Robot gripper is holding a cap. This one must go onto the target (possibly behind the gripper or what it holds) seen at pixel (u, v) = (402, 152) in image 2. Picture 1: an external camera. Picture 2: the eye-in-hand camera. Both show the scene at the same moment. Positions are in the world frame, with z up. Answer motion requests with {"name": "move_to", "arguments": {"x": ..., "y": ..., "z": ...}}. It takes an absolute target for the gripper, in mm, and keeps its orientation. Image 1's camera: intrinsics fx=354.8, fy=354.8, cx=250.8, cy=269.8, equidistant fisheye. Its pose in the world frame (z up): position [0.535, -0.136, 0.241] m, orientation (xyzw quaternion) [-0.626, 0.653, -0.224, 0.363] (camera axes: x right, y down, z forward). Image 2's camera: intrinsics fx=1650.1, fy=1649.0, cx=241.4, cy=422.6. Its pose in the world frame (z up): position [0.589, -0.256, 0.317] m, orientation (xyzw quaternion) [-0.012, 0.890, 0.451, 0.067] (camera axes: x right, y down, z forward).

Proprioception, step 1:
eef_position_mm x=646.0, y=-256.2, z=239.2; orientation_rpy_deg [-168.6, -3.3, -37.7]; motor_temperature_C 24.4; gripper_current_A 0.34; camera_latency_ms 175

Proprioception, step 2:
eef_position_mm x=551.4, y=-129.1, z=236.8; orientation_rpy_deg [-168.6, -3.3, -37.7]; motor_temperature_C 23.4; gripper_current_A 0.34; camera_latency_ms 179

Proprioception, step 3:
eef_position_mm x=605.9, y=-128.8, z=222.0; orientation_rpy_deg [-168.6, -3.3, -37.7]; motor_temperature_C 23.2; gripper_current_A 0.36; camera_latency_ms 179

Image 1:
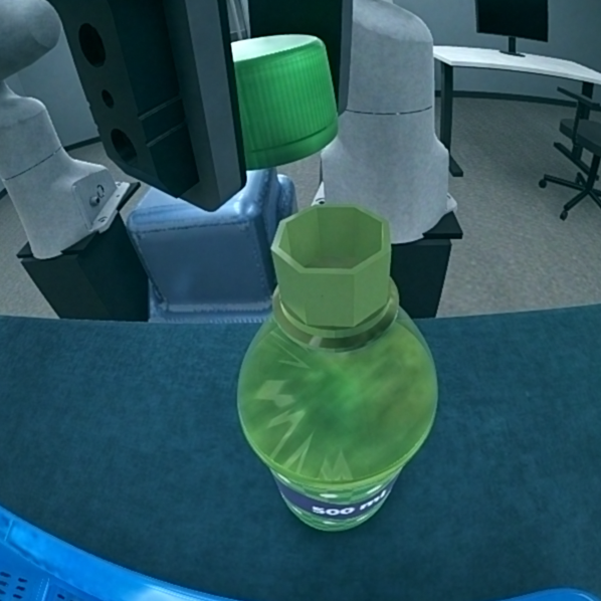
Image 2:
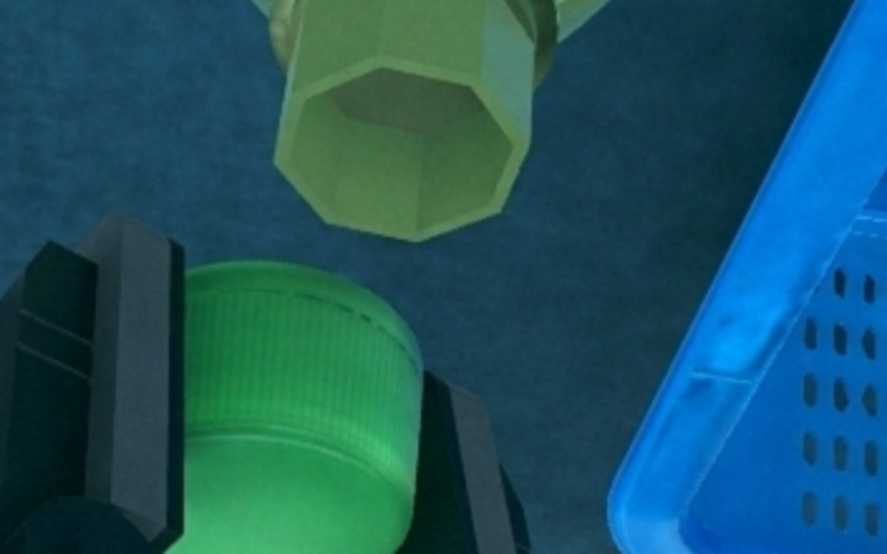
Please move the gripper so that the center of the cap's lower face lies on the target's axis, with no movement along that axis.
{"name": "move_to", "arguments": {"x": 594.3, "y": -140.0, "z": 222.0}}
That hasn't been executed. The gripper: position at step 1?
x=646.0, y=-256.2, z=239.2
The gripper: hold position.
{"name": "move_to", "arguments": {"x": 605.9, "y": -128.8, "z": 222.0}}
